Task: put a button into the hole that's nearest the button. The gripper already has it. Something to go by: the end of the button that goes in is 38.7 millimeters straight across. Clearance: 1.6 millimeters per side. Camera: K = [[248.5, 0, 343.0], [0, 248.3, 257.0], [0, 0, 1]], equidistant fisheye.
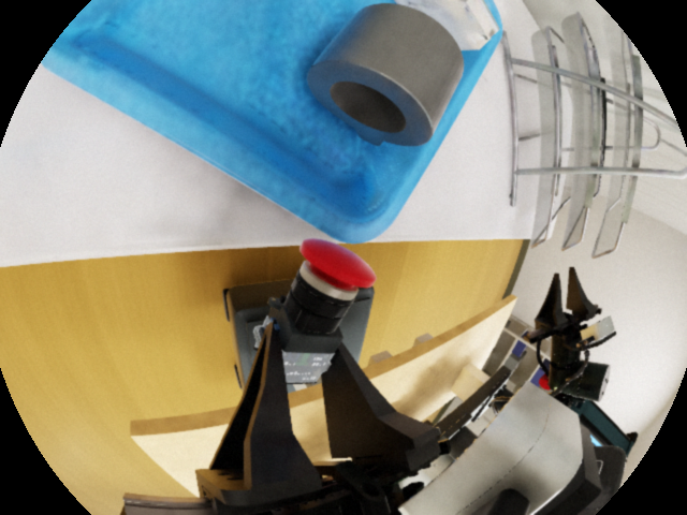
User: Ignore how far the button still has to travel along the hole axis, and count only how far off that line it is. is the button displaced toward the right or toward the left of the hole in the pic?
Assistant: toward the right
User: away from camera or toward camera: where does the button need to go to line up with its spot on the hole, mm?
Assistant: away from camera, 3 mm
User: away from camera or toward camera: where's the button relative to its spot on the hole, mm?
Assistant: toward camera, 3 mm
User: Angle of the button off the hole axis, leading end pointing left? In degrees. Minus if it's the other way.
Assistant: 1.0
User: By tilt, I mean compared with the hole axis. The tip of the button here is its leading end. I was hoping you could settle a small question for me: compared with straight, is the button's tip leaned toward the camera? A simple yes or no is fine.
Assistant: Yes
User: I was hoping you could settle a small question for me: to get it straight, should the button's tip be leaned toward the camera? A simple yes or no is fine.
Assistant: No
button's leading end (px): (344, 250)
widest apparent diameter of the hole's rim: 84 px
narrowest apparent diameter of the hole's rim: 36 px
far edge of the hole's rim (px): (362, 123)
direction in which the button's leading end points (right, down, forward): [0.46, -0.86, -0.21]
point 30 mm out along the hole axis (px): (338, 157)
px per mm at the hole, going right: 2.0
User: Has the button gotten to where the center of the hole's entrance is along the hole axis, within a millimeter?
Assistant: no
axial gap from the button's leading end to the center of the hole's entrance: 68 mm
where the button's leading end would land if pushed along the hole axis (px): (409, 129)
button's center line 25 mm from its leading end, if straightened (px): (320, 296)
